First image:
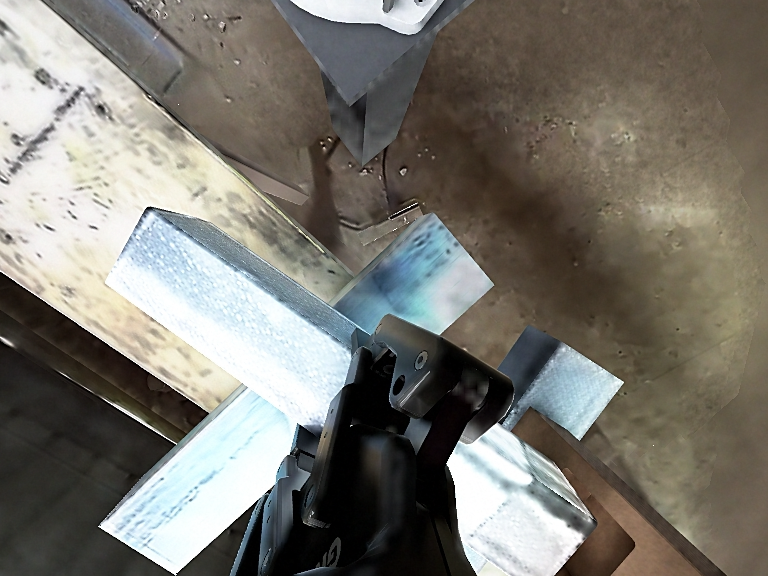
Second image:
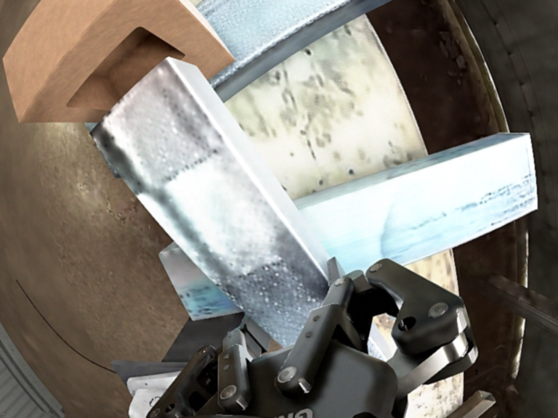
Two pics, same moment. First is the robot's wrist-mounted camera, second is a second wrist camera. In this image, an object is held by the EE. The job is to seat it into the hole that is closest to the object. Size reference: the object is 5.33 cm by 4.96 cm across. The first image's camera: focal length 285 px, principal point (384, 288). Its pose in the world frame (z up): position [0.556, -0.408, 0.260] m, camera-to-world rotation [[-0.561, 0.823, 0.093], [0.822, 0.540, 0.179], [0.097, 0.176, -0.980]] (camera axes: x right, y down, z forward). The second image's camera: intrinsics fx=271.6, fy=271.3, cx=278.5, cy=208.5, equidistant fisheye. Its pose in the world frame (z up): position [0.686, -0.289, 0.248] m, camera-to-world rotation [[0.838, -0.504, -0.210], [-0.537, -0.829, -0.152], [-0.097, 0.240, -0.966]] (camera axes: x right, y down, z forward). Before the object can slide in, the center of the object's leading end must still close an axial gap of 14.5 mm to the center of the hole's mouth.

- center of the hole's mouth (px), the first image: (568, 533)
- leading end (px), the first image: (544, 519)
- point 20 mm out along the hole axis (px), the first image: (544, 520)
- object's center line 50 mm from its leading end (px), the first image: (475, 470)
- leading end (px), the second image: (146, 94)
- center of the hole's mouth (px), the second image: (128, 76)
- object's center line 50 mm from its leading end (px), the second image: (200, 169)
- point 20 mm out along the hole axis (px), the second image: (143, 104)
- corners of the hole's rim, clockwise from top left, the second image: (139, 25), (186, 55), (122, 111), (64, 106)
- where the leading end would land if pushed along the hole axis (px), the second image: (134, 75)
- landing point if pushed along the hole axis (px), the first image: (561, 528)
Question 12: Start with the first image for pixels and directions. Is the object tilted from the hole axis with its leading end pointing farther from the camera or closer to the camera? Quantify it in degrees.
closer, 11 deg
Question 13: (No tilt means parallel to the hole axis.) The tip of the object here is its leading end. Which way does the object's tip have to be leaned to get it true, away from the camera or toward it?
Away
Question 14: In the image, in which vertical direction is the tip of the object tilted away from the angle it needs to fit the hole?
Down
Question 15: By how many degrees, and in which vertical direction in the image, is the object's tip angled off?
6° down
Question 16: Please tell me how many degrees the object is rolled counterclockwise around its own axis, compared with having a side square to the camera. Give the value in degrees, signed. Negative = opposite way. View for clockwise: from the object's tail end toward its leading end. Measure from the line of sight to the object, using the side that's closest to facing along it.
-25
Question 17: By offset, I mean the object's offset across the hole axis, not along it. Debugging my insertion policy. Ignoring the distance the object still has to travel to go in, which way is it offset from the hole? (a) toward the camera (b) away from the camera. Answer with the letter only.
b
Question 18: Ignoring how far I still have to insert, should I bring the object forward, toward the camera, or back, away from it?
I should bring it forward.
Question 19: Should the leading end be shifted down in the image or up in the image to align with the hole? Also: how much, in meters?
down, 0.0004 m
